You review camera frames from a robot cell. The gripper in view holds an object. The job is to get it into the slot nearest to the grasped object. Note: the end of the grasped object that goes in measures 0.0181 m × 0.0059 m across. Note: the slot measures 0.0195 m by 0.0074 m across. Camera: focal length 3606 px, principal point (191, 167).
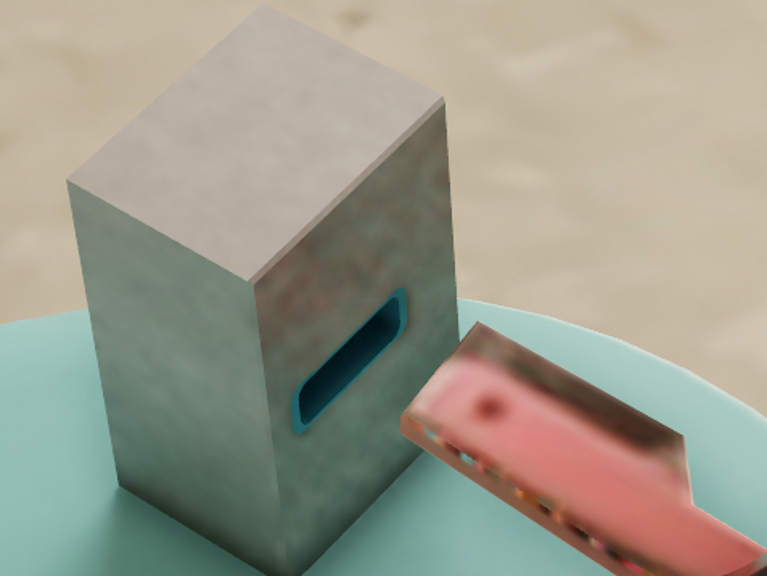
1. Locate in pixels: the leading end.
(435, 374)
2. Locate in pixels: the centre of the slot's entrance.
(350, 360)
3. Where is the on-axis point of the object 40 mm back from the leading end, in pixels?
(709, 533)
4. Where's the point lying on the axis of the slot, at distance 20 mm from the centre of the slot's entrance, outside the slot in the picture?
(481, 435)
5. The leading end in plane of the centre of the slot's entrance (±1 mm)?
No
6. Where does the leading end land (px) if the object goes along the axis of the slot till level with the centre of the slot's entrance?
(392, 349)
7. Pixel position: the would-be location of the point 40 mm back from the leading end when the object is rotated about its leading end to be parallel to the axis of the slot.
(705, 525)
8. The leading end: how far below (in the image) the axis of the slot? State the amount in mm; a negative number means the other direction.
-4
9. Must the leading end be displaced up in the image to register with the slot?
No
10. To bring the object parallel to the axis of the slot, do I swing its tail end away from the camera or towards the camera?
Towards
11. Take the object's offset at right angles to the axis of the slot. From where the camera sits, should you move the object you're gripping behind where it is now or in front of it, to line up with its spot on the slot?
In front
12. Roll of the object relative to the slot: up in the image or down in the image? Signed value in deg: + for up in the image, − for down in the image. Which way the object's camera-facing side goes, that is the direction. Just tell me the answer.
-1
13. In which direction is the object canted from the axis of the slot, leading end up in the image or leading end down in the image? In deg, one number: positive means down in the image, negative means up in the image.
-1
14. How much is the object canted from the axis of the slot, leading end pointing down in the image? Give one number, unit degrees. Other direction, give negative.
-1
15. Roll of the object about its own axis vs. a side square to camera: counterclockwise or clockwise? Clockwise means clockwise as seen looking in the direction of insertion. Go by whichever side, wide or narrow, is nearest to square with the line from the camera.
Clockwise
